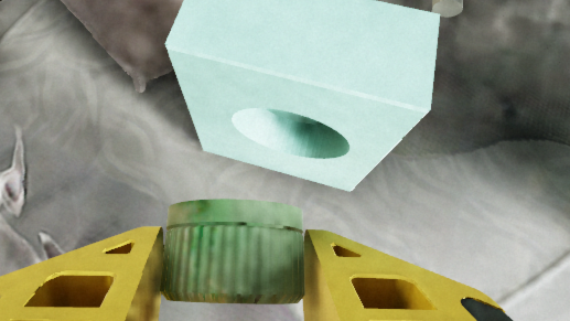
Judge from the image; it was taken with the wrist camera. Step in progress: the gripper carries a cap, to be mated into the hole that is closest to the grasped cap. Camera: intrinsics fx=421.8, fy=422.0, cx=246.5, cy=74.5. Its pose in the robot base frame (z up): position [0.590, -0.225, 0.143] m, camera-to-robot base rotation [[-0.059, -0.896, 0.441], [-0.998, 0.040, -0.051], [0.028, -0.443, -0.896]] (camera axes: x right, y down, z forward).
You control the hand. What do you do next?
Swing the cap's back end 14.8 deg left, pivoting on its leading end. Move the cap 7 mm right and 8 mm away from the camera. Then push it straight in.
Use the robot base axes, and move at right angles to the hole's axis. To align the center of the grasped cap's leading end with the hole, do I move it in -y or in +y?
-y
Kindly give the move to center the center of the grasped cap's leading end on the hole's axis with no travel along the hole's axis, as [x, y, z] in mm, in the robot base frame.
[-2.5, -6.9, -7.7]
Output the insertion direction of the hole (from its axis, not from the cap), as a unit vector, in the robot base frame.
[0.94, -0.33, 0.00]
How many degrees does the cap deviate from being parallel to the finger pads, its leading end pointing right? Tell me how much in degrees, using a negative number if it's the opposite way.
+0.2
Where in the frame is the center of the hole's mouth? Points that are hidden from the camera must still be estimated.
[289, 135]
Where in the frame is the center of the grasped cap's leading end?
[235, 211]
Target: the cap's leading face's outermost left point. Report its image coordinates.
[168, 209]
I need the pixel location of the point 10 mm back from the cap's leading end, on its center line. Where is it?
[233, 262]
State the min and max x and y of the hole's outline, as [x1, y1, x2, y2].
[231, 108, 349, 158]
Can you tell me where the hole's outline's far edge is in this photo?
[282, 152]
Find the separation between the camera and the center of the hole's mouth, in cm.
10.8 cm
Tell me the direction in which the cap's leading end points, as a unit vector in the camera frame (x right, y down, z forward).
[0.02, -0.89, 0.45]
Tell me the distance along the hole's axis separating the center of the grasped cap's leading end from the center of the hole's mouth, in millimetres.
23
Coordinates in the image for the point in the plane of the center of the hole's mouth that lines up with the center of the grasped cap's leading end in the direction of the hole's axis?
[262, 116]
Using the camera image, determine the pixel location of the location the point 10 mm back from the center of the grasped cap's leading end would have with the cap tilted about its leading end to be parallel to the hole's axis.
[221, 260]
